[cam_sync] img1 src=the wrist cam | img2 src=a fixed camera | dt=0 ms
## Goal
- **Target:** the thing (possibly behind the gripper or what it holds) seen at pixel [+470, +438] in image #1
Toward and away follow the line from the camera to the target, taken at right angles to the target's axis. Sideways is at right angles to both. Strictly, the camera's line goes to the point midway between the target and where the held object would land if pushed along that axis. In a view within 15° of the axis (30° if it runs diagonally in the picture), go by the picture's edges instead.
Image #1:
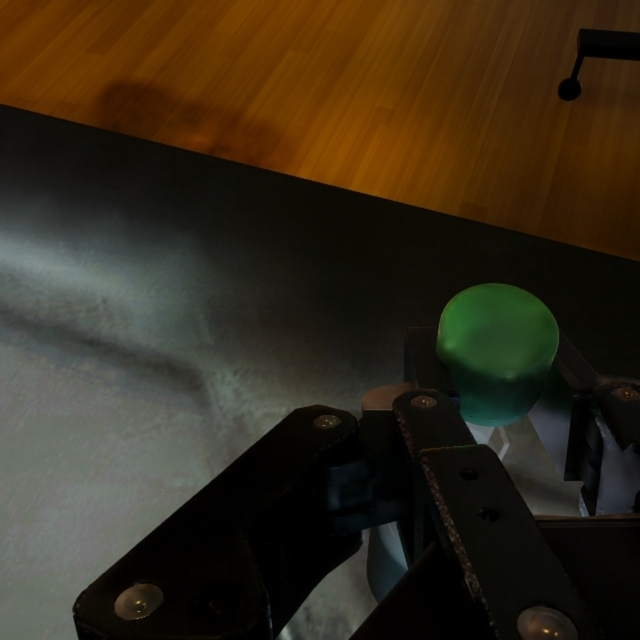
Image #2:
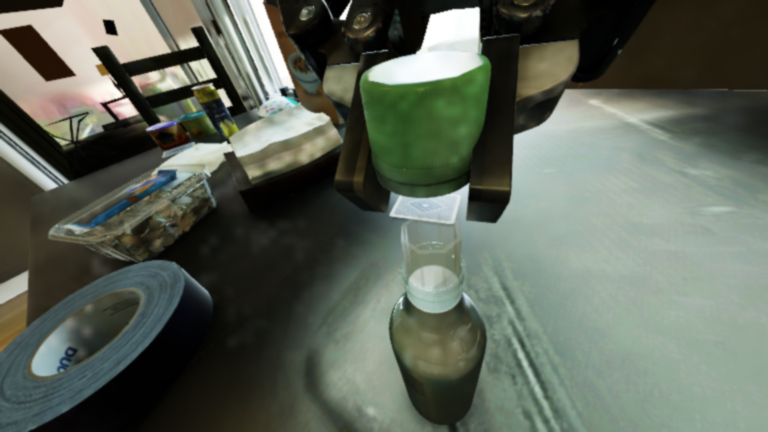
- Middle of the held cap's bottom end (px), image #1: [485, 380]
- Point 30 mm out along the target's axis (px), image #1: [491, 386]
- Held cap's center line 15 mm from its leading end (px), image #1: [494, 346]
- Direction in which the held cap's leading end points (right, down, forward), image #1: [0.07, 0.59, 0.81]
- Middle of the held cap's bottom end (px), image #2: [424, 167]
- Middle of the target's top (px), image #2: [430, 231]
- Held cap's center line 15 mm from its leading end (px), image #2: [423, 107]
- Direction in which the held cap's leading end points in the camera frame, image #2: [0.14, 0.72, 0.68]
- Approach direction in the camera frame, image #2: [0.17, 0.76, 0.63]
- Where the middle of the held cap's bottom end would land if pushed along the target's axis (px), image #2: [429, 239]
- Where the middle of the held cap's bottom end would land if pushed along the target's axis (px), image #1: [467, 426]
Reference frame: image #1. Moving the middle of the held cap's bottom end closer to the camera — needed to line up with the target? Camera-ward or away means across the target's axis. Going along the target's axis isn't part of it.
Yes
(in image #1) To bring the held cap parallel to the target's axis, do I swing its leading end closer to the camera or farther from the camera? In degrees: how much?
1° farther
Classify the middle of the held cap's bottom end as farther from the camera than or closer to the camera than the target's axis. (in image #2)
Closer
